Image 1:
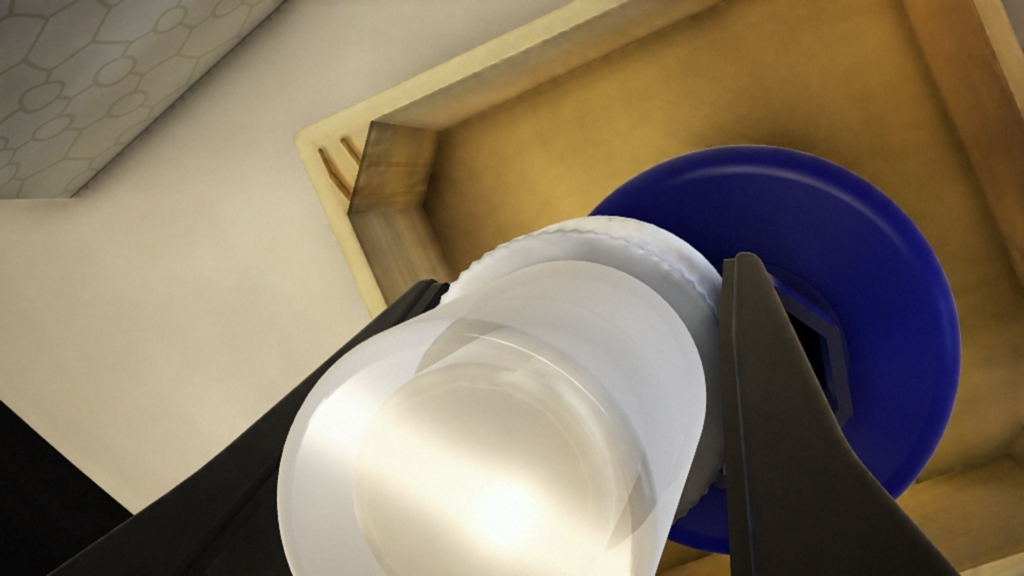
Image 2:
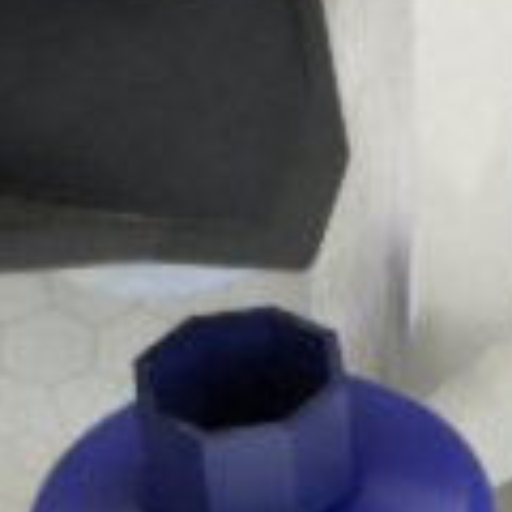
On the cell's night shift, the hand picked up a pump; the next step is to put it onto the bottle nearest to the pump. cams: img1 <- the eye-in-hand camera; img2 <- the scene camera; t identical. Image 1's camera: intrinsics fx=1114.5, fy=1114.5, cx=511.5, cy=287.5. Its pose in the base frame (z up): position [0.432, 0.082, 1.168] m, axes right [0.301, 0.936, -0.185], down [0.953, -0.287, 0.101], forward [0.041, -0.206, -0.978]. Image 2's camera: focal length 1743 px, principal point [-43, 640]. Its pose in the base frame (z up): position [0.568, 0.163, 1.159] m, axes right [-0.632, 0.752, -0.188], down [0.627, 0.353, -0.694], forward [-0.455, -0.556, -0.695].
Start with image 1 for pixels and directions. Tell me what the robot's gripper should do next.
Tilt the pump's rear end 3 degrees to the right, pivoting on its leading end. Shift the pump 13.7 mm to the right and 4.1 mm toward the bottom of the picture. Then push it straight on.
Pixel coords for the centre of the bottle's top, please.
[744, 387]
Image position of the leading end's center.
[603, 358]
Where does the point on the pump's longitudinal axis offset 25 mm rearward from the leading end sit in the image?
[550, 415]
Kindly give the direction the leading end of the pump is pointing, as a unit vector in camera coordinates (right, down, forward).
[0.24, -0.11, 0.97]
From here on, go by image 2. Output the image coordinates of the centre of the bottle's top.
[236, 370]
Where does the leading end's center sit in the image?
[177, 221]
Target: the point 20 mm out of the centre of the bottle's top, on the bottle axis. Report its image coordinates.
[220, 196]
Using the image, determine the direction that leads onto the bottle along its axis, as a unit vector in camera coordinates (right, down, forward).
[0.19, 0.69, 0.70]
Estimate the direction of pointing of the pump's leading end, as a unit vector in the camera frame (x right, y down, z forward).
[0.23, 0.71, 0.66]
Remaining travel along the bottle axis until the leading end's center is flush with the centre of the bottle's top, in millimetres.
9.3 mm
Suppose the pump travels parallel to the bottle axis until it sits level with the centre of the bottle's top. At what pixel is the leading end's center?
[186, 297]
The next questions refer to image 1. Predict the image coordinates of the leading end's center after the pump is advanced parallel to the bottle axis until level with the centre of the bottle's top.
[612, 344]
